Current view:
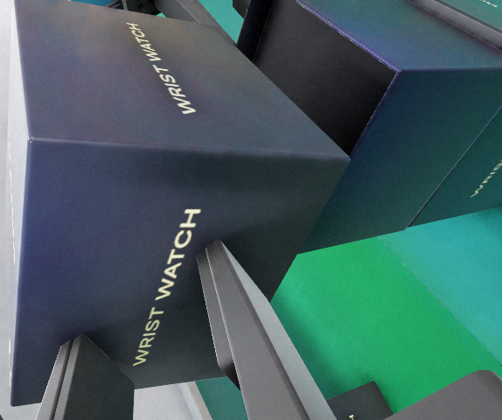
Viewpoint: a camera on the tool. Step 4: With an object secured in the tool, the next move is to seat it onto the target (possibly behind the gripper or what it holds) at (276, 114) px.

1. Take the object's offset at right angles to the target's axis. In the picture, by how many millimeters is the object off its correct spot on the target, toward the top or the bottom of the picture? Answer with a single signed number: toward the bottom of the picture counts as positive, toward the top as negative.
+29.2 mm

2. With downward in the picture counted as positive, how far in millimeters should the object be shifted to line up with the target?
-29.2 mm

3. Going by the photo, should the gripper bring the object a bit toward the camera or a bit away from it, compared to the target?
A bit away from the camera, 18.1 mm.

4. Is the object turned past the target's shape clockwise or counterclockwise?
counterclockwise

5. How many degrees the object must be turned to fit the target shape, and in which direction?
4° clockwise

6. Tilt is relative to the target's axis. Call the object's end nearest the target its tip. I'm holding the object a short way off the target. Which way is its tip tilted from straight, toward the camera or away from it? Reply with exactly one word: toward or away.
toward

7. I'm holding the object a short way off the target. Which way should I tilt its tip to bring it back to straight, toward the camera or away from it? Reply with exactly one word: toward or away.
away

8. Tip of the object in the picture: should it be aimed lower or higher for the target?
higher

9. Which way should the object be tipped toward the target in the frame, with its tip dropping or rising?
rising

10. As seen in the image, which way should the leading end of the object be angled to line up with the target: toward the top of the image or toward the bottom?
top
